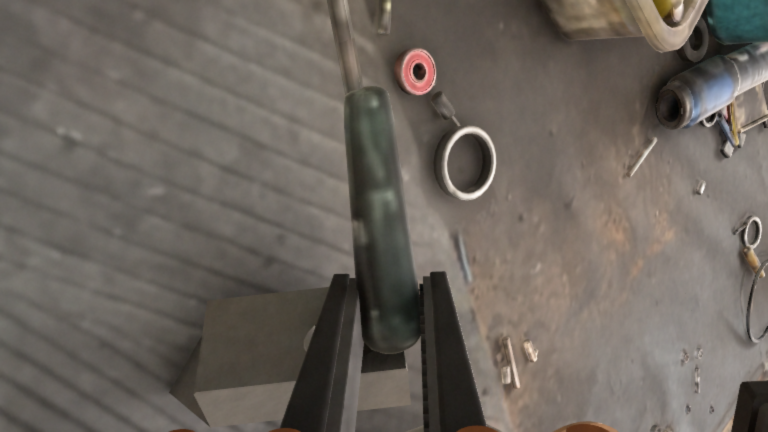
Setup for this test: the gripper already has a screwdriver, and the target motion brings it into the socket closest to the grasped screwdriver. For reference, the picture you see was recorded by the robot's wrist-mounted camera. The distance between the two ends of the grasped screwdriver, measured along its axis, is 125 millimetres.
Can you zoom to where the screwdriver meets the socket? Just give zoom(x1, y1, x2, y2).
zoom(180, 42, 570, 432)
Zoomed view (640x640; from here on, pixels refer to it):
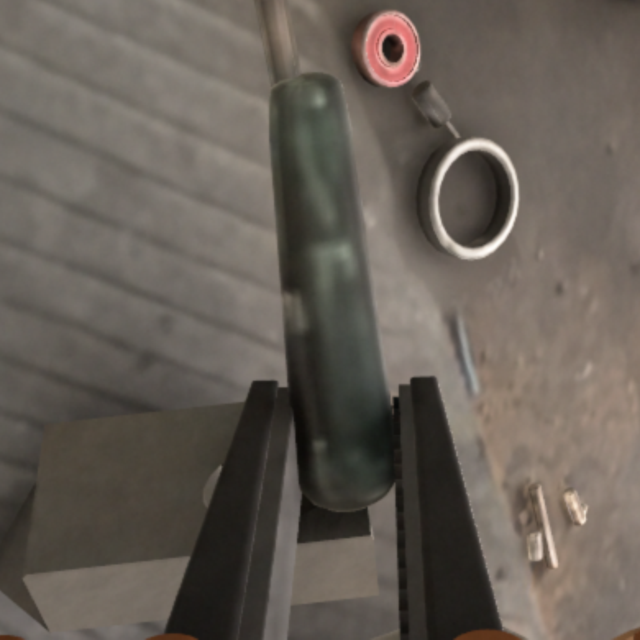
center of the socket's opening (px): [267, 484]
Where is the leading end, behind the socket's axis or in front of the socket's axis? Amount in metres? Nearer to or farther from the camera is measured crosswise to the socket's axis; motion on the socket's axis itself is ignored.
in front, 0.008 m
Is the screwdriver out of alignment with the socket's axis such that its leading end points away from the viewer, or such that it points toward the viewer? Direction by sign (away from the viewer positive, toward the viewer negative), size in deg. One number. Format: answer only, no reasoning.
-20
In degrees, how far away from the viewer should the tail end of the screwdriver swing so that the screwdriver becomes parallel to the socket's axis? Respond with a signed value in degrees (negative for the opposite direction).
-20
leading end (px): [351, 504]
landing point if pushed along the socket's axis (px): [352, 510]
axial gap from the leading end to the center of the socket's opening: 0.002 m
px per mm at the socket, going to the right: 5.7
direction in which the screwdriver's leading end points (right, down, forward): [0.12, 0.91, 0.40]
